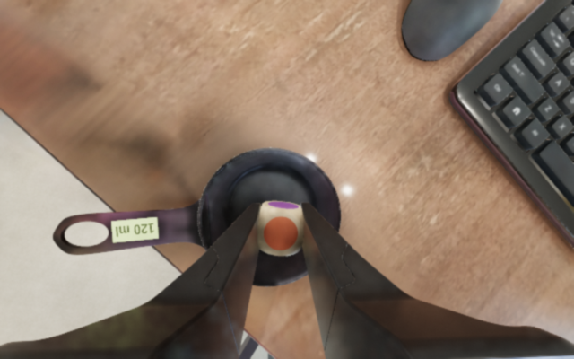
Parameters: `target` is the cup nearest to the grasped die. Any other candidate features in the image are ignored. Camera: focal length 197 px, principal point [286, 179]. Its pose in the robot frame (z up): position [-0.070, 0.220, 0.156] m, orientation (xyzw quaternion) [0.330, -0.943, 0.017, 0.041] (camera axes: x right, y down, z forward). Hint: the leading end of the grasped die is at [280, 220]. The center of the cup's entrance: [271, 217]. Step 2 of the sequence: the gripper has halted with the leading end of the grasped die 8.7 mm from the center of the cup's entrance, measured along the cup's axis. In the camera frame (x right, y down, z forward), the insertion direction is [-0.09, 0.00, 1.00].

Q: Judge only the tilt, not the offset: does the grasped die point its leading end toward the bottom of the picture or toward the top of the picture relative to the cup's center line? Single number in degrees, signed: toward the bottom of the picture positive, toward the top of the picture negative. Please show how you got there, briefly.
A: Leading end at [280, 220]
20 mm back along its center line: [280, 232]
If it were straight, that would be at [283, 229]
The difference has a component of 3.5 px toward the bottom of the picture
At about 2.26 px/mm, that's 3.5 / 2.26 = 1.5 mm
Its tail end leans asin(1.5 / 20) = 4° that way, so its leading end points toward the top of the picture
Final answer: -4

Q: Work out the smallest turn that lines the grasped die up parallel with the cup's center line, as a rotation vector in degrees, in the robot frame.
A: [6, 0, 0]

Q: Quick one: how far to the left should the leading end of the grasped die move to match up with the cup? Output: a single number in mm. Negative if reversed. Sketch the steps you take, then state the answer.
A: Leading end at [280, 220], cup at [271, 217]
Gap along the axis ≈ 8.7 mm
Pushed straight in, it lands at [280, 217]
Its miss has a component of 8.4 px to the right
Scale that way ≈ 1.71 px/mm
Offset = 8.4 / 1.71 = 4.9 mm
Final answer: 4.9

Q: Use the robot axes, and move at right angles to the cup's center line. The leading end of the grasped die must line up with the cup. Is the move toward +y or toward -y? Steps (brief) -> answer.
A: Move to the right ≈ -4.9 mm, along [-0.78, -0.62, 0.00]
Move toward the bottom of the picture ≈ 0.0 mm, along [-0.62, 0.78, 0.00]
y: -4.9 × -0.62 + 0.0 × 0.78 = 3.0 mm
Final answer: +y

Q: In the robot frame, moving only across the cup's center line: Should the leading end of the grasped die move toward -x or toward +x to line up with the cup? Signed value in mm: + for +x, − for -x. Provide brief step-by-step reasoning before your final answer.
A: Move to the right ≈ -4.9 mm, along [-0.78, -0.62, 0.00]
Move toward the bottom of the picture ≈ 0.0 mm, along [-0.62, 0.78, 0.00]
x: -4.9 × -0.78 + 0.0 × -0.62 = 3.8 mm
Final answer: 3.8

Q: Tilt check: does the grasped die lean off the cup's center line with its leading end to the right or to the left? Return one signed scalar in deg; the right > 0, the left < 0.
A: 3

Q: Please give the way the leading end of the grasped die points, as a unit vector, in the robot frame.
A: [0.00, -0.10, -1.00]

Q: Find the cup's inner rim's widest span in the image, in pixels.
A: 138

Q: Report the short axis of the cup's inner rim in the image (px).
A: 133

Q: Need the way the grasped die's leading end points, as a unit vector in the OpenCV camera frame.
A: [-0.03, -0.07, 1.00]

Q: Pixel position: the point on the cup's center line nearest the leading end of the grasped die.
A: [271, 220]

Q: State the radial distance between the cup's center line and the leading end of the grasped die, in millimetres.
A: 4.9
